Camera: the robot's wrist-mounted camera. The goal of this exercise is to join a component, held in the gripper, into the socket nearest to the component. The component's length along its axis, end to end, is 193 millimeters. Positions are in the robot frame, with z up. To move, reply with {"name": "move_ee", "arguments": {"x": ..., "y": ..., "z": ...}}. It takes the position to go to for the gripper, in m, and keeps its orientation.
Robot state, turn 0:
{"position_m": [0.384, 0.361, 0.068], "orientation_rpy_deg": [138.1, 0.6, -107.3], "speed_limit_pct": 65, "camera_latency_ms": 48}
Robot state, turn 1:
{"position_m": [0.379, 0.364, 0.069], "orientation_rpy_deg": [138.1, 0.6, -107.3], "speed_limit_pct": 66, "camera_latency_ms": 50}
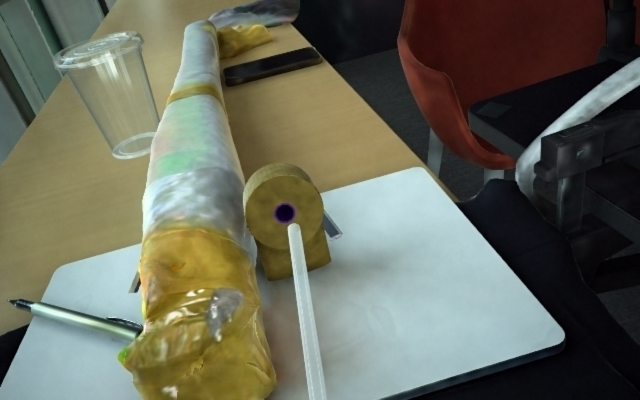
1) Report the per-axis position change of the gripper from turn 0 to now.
[-0.005, 0.003, 0.001]

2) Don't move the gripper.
{"name": "move_ee", "arguments": {"x": 0.379, "y": 0.364, "z": 0.069}}

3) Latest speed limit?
66%
